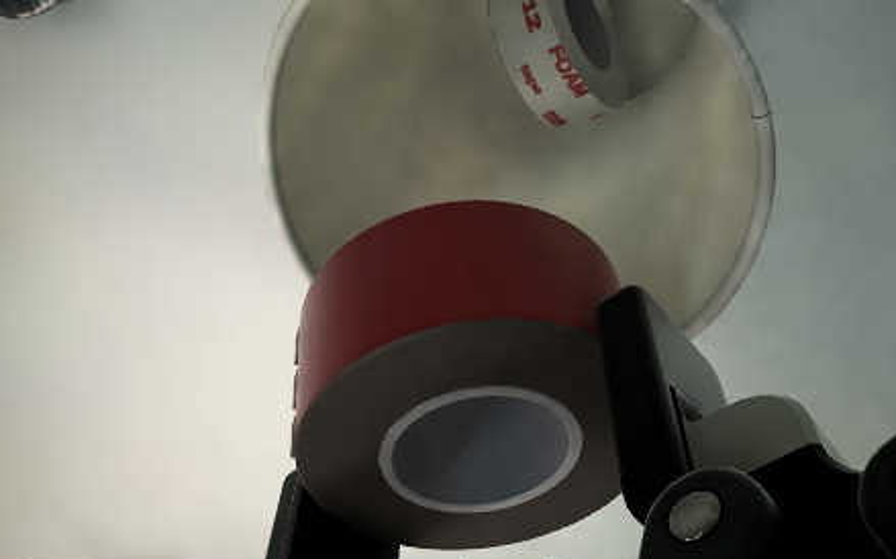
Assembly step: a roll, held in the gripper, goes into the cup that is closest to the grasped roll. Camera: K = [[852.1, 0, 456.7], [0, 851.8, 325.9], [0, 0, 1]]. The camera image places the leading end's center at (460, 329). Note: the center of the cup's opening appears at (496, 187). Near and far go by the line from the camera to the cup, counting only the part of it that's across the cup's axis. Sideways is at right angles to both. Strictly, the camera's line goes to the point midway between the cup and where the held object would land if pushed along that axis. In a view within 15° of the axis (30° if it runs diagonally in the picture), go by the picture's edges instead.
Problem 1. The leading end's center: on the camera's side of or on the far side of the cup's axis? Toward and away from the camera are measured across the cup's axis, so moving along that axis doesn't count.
Far side
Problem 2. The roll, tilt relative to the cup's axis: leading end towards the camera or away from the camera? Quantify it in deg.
Towards, 3°
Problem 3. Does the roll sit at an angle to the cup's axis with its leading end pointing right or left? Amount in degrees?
Left, 23°
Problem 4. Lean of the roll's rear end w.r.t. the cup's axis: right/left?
Right
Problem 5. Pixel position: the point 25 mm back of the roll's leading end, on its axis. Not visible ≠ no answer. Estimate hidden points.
(479, 452)
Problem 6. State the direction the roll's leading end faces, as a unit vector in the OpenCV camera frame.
[-0.10, -0.70, 0.71]
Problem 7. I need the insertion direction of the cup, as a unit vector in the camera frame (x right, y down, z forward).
[0.25, -0.55, 0.80]
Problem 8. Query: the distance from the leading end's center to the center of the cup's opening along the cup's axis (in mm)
17.7 mm
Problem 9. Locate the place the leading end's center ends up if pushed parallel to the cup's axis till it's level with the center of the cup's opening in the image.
(484, 276)
